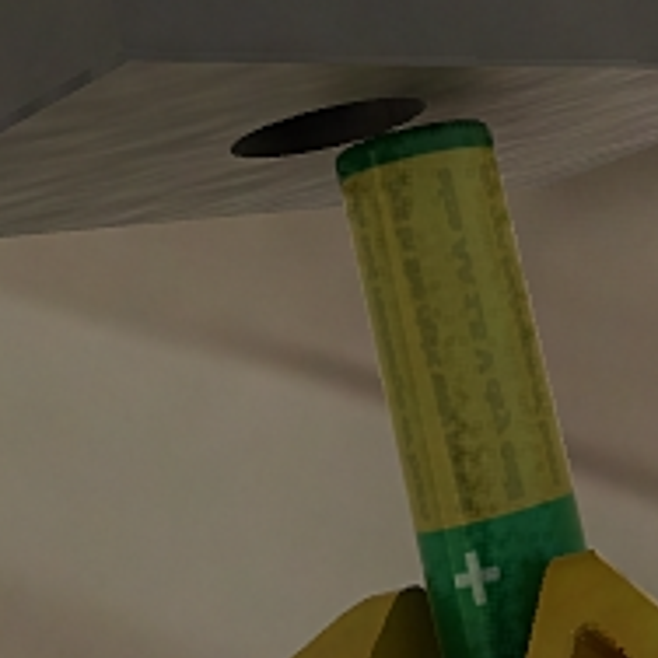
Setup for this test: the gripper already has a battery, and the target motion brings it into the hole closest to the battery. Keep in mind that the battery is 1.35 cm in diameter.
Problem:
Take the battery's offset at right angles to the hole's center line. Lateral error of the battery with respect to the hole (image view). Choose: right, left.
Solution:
Right
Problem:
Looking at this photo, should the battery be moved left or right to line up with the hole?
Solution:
It should be moved left.
